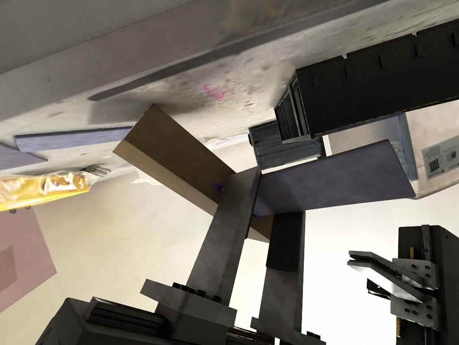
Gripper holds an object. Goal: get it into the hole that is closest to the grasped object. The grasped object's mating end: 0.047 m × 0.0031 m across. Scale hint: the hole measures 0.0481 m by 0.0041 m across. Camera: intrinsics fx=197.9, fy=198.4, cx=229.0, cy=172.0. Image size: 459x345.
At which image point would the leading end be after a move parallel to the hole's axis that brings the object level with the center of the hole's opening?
x=239, y=202
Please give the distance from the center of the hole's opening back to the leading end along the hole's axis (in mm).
1 mm
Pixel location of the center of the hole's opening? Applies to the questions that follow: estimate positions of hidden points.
x=239, y=202
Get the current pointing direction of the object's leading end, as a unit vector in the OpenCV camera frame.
[-0.68, 0.24, 0.70]
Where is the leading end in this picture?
x=239, y=202
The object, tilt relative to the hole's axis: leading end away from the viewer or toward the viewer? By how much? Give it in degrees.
toward, 4°
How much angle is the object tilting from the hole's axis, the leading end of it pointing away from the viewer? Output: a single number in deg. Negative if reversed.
-4
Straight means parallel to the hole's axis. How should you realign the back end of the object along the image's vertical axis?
Tilt it down
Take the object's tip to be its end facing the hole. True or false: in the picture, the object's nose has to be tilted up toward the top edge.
True
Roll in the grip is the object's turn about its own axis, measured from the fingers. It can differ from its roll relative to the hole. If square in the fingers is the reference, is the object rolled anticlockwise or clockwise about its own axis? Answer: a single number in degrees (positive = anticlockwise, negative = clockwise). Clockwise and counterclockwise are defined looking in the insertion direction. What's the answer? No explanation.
+1
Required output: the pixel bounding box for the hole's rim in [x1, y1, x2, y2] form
[218, 186, 257, 216]
